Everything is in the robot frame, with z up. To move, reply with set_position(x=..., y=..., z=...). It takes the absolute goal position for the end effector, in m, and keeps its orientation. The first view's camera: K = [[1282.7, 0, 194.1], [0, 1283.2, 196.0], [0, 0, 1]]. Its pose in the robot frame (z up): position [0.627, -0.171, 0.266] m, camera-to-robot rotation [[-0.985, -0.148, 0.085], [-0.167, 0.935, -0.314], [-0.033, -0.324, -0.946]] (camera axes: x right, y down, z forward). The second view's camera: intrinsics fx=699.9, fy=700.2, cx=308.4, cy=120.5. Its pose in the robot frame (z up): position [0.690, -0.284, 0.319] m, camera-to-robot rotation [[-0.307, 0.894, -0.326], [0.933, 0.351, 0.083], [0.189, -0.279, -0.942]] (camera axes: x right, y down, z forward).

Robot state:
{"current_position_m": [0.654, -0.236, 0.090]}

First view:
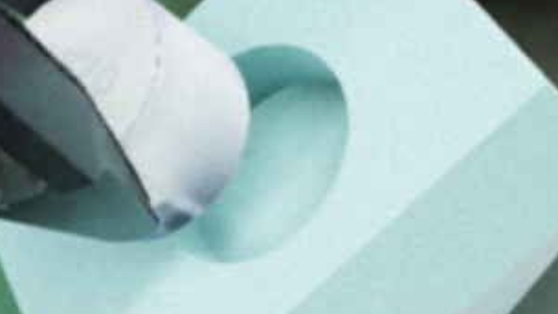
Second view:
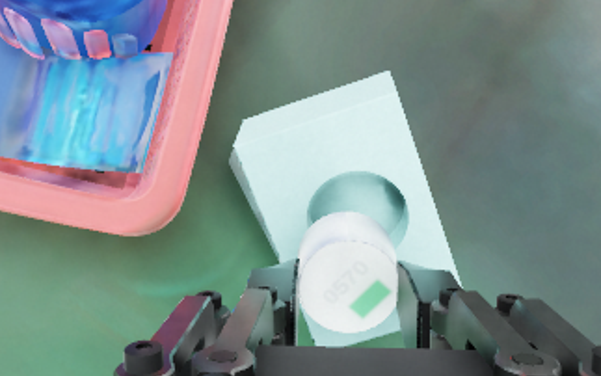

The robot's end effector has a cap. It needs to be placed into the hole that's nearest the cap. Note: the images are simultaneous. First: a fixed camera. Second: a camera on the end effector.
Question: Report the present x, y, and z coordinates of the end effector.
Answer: [0.654, -0.236, 0.090]
